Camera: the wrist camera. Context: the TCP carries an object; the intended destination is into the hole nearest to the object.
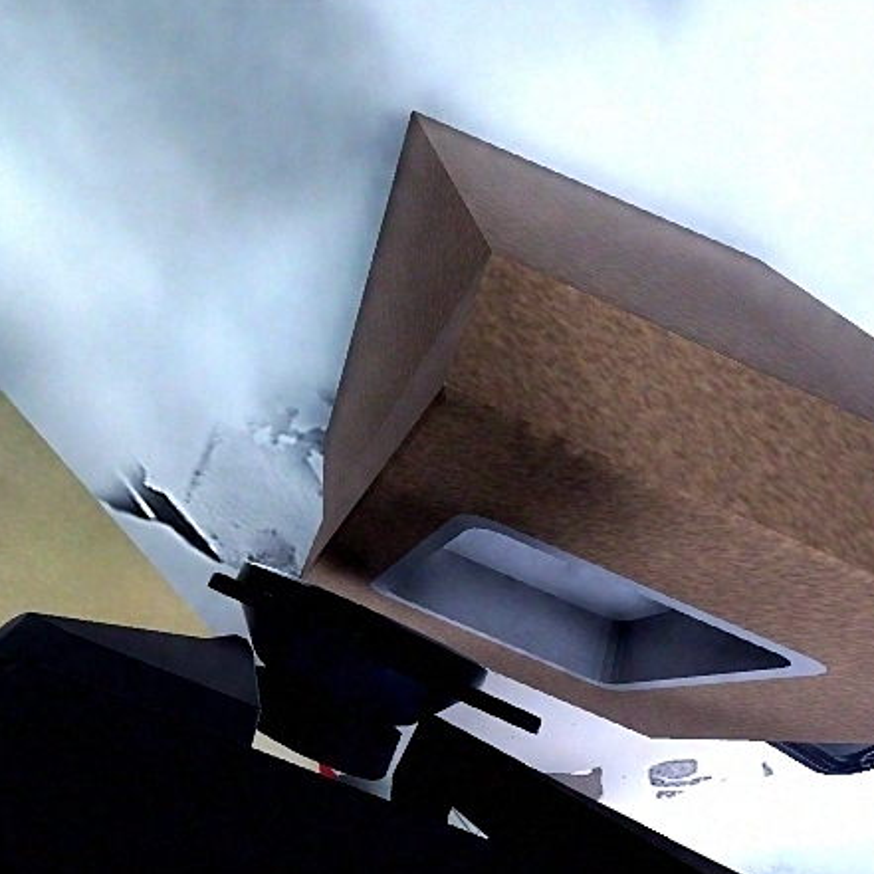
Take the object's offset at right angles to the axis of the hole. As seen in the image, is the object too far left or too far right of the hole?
Too far left
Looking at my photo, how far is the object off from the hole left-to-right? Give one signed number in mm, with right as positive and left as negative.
-33 mm
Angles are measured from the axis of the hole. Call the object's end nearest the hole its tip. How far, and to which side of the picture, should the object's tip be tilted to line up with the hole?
4.6° to the left
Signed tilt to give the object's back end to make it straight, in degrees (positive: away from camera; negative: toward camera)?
-10.4°
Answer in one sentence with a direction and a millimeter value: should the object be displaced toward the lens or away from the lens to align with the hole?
It should be displaced 7 mm away from the lens.
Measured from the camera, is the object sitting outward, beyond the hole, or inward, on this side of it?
Inward
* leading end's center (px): [365, 610]
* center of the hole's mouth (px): [554, 620]
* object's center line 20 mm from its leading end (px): [320, 717]
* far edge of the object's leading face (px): [378, 620]
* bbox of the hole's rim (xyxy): [382, 522, 805, 685]
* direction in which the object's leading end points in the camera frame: [0.40, -0.89, 0.20]
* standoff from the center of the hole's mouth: 11 mm
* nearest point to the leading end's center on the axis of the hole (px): [539, 680]
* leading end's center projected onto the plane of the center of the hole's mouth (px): [385, 553]
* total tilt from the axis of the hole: 11.3°
